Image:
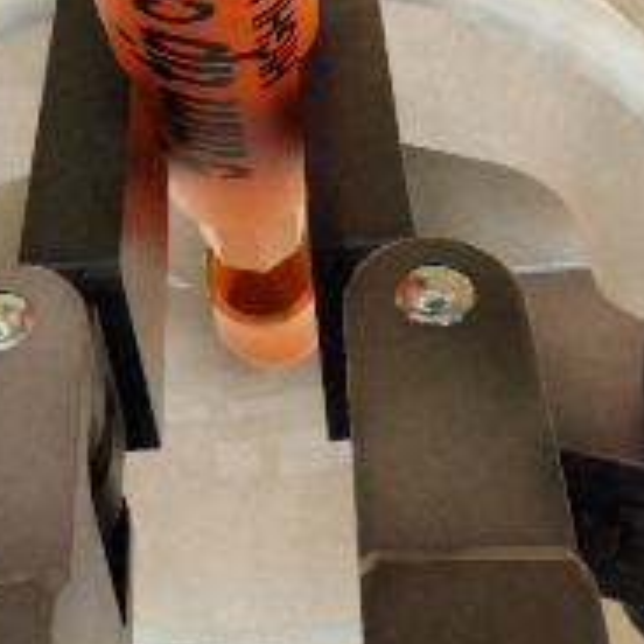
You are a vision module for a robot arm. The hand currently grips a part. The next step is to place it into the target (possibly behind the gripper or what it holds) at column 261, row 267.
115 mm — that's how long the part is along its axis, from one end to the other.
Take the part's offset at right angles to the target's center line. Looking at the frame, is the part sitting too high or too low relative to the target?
Too low
